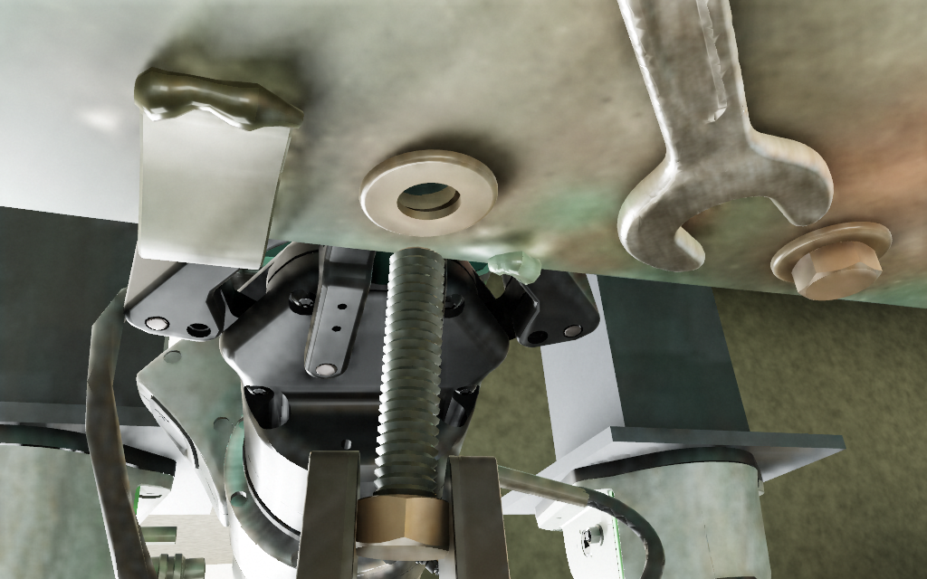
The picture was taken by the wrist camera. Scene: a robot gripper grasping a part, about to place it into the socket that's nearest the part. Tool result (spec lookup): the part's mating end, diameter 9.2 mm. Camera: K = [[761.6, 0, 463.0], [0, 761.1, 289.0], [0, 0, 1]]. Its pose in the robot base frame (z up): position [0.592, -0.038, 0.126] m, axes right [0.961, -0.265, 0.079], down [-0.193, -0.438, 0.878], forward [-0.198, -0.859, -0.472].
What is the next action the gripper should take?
Tilt the part's rear end 6° right, pivoting on its leading end. Move the part 3 mm right and 1 mm to the far side. Then push it straight in.

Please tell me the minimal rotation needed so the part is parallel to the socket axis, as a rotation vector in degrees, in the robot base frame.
[1, 6, 0]

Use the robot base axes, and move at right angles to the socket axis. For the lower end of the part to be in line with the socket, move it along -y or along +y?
-y

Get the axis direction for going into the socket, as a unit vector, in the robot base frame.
[0.00, 0.00, -1.00]

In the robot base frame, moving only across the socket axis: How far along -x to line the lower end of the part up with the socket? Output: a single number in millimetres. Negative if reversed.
-2
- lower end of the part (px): (417, 258)
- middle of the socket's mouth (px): (429, 201)
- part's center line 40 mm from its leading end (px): (404, 505)
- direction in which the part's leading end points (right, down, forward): [0.02, -0.89, 0.46]
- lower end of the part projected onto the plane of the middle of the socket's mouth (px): (414, 200)
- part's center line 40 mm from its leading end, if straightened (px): (432, 503)
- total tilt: 6°
